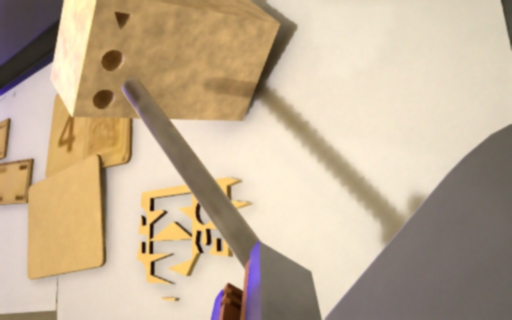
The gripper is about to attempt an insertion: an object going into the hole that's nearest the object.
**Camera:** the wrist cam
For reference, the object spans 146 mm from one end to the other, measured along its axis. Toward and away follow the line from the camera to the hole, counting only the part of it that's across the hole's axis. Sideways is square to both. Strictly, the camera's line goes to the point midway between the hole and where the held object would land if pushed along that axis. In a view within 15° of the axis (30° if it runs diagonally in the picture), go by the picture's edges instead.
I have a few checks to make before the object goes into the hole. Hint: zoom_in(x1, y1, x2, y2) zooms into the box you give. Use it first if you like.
zoom_in(80, 20, 190, 130)
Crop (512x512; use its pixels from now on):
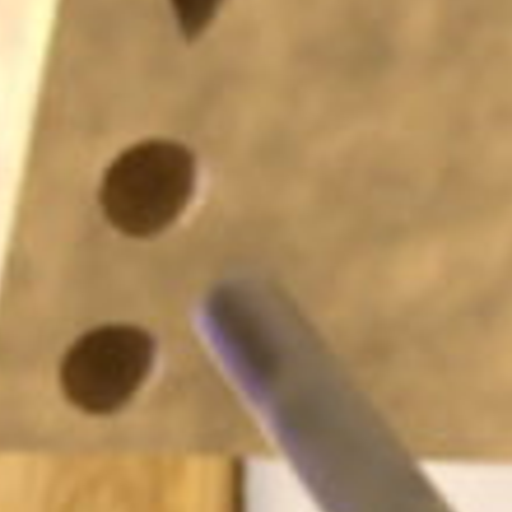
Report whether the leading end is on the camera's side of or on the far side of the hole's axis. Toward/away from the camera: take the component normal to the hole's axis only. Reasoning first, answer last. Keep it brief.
Leading end at [240, 310], hole at [153, 190]
Gap along the axis ≈ 11.9 mm
Pushed straight in, it lands at [188, 241]
Its miss has a component of 62.0 px away from the camera
Scale that way ≈ 10.46 px/mm
Offset = 62.0 / 10.46 = 5.9 mm
Final answer: Far side
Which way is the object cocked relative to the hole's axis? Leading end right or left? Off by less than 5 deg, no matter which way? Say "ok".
ok
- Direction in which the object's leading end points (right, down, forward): [-0.51, -0.60, 0.62]
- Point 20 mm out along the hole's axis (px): [243, 309]
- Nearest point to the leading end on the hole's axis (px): [205, 259]
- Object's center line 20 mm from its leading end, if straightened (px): [338, 440]
